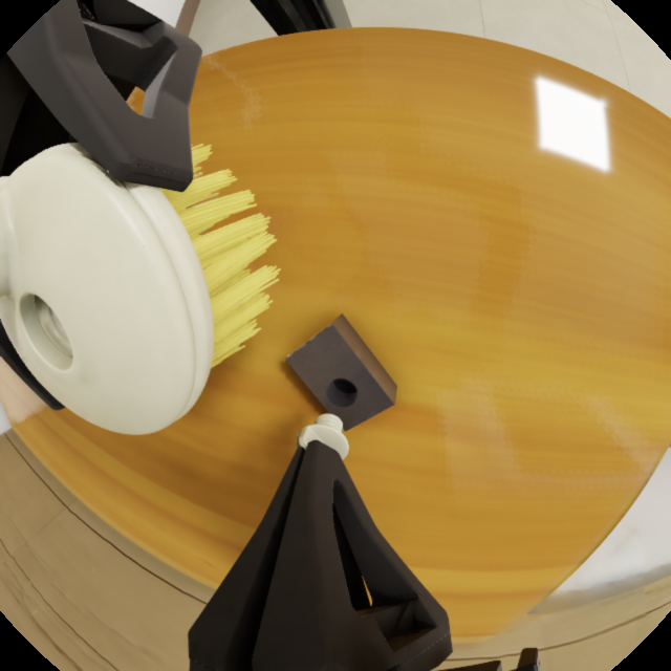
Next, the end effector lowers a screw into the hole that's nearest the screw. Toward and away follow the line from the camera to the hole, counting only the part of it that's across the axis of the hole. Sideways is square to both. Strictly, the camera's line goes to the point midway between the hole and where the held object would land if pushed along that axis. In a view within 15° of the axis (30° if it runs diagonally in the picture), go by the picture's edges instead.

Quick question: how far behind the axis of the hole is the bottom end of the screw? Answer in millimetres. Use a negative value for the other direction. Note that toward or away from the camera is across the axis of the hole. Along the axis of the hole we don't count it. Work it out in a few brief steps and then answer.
Leading end at [329, 423], hole at [341, 393]
Gap along the axis ≈ 17.0 mm
Pushed straight in, it lands at [338, 403]
Its miss has a component of 10.7 px away from the viewer
Scale that way ≈ 1.84 px/mm
Offset = 10.7 / 1.84 = 5.8 mm
=> 5.8
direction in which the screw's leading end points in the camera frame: [0.16, -0.32, 0.93]
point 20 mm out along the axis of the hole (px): [330, 415]
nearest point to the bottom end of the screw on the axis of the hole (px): [332, 411]
